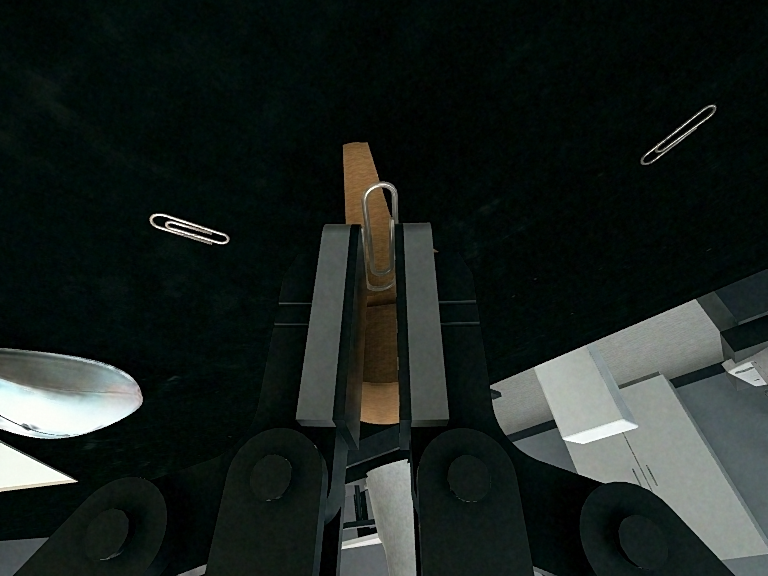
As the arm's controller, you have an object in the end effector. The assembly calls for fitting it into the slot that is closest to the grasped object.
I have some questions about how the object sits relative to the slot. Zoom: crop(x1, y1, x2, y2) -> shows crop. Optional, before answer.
crop(300, 190, 490, 380)
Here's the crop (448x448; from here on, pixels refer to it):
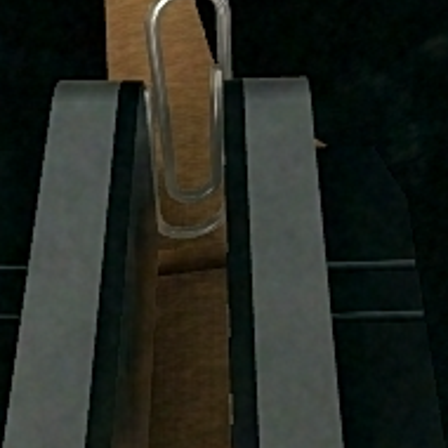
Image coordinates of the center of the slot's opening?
(194, 259)
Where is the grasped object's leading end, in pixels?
(194, 235)
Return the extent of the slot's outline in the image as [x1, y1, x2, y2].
[145, 242, 243, 276]
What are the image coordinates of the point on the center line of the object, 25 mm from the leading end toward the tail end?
(182, 28)
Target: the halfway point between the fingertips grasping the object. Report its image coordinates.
(187, 213)
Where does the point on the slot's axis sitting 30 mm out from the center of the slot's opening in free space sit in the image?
(188, 55)
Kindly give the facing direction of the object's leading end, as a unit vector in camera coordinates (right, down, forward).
[0.03, 0.64, 0.76]
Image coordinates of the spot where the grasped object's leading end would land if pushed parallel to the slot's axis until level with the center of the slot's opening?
(195, 280)
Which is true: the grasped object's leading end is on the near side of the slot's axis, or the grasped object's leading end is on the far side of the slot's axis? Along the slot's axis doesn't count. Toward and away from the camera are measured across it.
near side
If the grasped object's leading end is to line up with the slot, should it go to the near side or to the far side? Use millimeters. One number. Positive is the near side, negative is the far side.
-2.8
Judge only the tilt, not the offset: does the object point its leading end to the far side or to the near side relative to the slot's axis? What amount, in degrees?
near side, 5°
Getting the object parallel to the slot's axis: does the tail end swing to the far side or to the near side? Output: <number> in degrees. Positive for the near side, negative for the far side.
5
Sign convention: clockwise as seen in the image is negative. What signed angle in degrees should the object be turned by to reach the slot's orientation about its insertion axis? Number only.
-7
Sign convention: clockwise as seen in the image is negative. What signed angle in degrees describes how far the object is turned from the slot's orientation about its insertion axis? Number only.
7
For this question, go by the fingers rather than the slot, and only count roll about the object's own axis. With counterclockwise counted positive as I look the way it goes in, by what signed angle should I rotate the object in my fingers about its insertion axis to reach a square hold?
-16°
